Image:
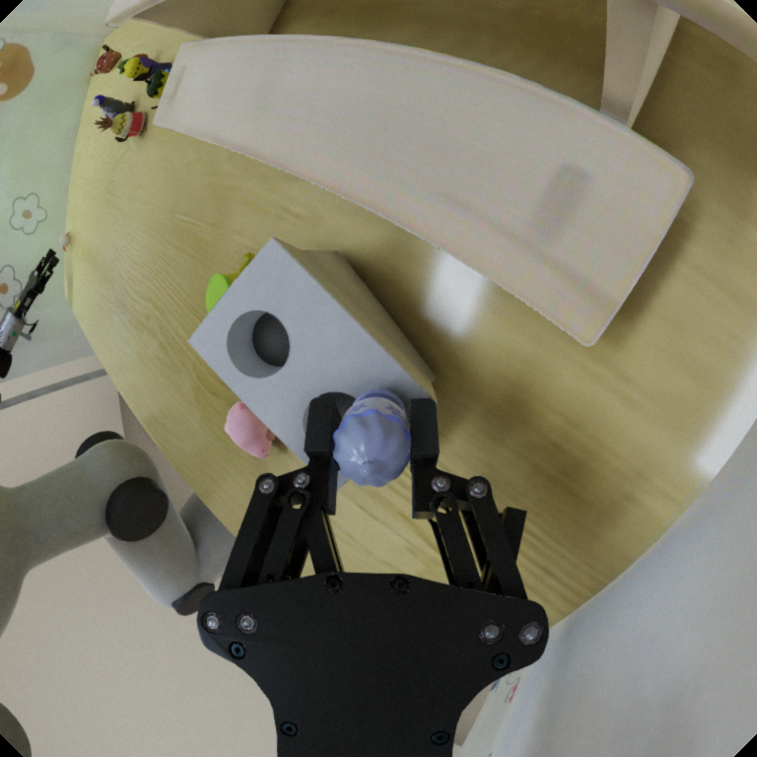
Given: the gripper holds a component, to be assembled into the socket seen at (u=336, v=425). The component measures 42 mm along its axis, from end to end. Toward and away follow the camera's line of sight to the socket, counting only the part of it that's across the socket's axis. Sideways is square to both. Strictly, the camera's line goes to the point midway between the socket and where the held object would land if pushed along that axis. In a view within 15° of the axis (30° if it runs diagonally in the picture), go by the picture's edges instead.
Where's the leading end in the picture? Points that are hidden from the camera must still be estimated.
[378, 414]
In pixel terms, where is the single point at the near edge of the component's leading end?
[388, 390]
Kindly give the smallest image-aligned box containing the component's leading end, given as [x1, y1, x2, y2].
[351, 388, 405, 439]
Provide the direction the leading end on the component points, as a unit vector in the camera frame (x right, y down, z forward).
[0.07, -0.27, 0.96]
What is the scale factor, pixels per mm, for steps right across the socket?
2.6
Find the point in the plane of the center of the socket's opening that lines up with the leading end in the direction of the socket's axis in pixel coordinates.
[378, 412]
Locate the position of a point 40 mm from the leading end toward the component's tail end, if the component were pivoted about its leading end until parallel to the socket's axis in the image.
[366, 460]
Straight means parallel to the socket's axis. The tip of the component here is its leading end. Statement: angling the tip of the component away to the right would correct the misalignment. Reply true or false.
true
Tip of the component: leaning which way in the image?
Left
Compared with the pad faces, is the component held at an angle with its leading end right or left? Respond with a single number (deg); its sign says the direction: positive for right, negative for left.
1
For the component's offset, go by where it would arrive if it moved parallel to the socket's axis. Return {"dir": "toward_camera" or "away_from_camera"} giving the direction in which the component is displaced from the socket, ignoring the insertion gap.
{"dir": "toward_camera"}
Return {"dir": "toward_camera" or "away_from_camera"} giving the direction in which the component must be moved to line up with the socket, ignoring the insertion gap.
{"dir": "away_from_camera"}
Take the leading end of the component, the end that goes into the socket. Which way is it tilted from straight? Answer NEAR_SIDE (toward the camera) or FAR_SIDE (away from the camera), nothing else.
NEAR_SIDE
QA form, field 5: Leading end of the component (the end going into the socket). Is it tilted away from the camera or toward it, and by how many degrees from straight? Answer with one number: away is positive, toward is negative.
-3°
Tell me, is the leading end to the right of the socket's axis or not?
Yes
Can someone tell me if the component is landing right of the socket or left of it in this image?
It's landing right of it.
